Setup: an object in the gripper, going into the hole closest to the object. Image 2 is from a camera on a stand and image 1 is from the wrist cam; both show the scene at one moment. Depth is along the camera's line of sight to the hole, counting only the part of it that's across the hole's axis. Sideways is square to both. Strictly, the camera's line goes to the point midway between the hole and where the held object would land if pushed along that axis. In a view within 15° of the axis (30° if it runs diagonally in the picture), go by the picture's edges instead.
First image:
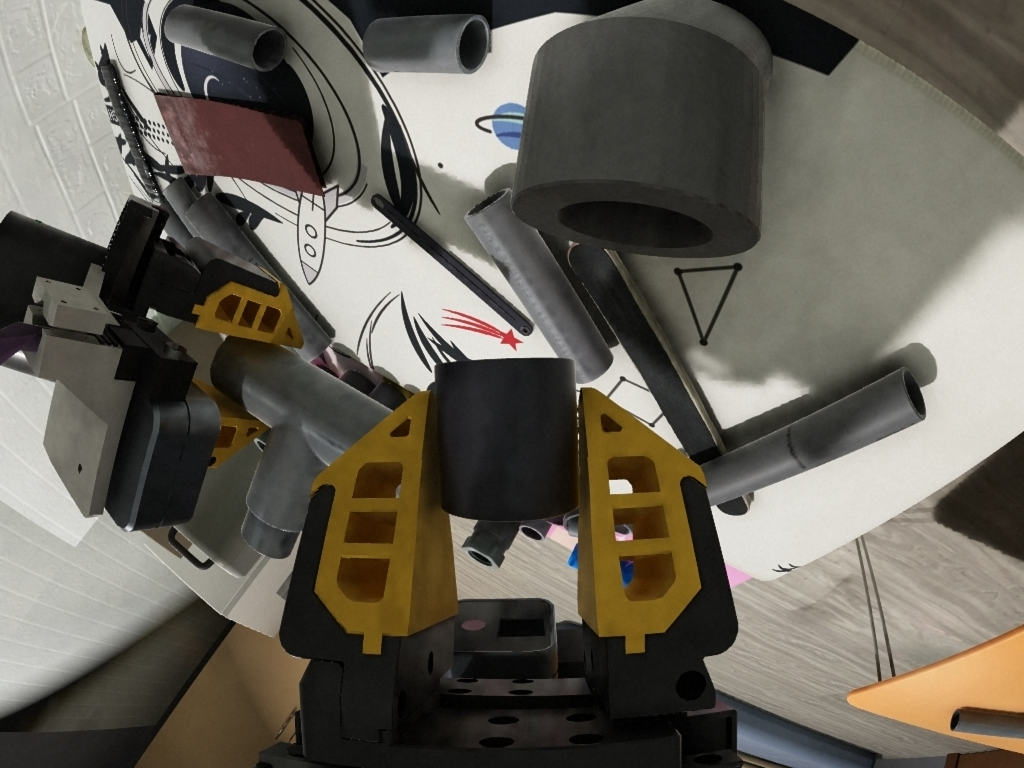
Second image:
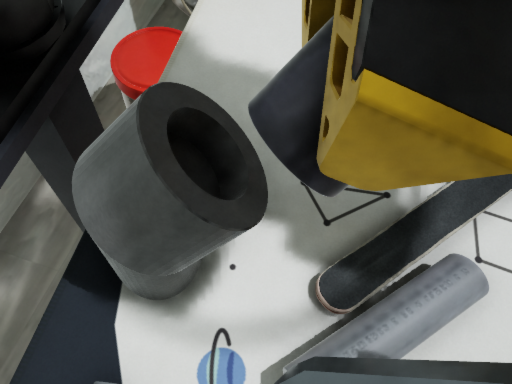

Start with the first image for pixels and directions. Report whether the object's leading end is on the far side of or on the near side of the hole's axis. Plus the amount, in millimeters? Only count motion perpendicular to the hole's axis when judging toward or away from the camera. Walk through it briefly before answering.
The first image: leading end at (504, 362), hole at (634, 227)
The second image: leading end at (293, 148), hole at (210, 152)
Let g be the gap along the axis, d the offset away from the first image's camera, and s the offset to the right in the first image
s ≈ -26.6 mm
In the first image it looks 35.8 mm out along the axis: 0.96 g + 0.26 d + 0.03 s = 35.8
In the second image it looks 12.7 mm across the axis (down is positive): 0.93 d - 0.37 s = 12.7
Solving: g = 37.3 mm, d = 3.1 mm
Answer: far side, 3.1 mm
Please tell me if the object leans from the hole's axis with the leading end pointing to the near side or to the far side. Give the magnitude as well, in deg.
far side, 3°
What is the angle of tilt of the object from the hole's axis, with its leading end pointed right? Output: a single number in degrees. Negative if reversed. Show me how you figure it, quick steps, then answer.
Leading end at (504, 362)
30 mm back along its center line: (509, 484)
If it were straight, that would be at (487, 481)
The difference has a component of 22.6 px right
At about 4.03 px/mm, that's 22.6 / 4.03 = 5.6 mm
Its tail end leans asin(5.6 / 30) = 11° that way, so its leading end points left
Answer: -11
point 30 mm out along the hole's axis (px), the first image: (618, 349)
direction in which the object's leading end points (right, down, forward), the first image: [-0.04, -1.00, 0.01]
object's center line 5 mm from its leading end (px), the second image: (307, 135)
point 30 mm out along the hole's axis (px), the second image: (272, 104)
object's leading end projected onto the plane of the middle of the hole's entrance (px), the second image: (203, 209)
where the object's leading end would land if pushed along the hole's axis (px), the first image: (526, 215)
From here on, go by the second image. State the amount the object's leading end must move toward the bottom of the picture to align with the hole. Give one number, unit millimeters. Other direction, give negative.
-14.0
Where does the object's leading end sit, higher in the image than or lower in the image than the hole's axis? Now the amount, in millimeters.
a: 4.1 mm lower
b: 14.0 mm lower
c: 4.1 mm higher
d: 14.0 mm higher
b
